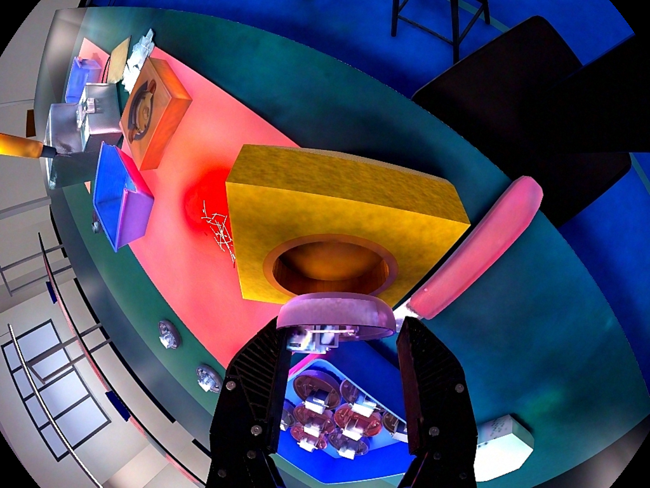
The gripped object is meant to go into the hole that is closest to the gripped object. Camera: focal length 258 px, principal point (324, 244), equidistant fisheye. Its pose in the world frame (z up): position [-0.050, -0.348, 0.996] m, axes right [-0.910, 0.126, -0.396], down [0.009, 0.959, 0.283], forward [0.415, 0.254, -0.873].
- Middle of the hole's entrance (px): (330, 276)
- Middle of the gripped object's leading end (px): (336, 306)
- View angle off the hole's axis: 60.2°
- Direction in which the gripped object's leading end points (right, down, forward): [0.04, -0.88, 0.47]
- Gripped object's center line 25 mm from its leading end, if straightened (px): (336, 349)

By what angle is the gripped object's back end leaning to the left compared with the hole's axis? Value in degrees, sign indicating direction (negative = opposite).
0.8

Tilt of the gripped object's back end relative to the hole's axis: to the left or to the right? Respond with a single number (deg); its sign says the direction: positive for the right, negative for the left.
-0.8

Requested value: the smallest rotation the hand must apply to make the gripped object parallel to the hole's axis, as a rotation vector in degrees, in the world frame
[8, -2, 4]

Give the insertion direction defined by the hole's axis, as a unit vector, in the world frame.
[0.22, -0.61, -0.76]

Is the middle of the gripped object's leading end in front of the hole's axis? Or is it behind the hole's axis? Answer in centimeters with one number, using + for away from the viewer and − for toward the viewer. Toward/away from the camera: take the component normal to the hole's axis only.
0.72

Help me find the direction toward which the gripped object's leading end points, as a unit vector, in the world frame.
[0.15, -0.72, -0.67]

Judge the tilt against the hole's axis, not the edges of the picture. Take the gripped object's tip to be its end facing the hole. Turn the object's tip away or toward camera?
away

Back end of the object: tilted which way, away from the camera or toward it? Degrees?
Away from the camera, 9.1°
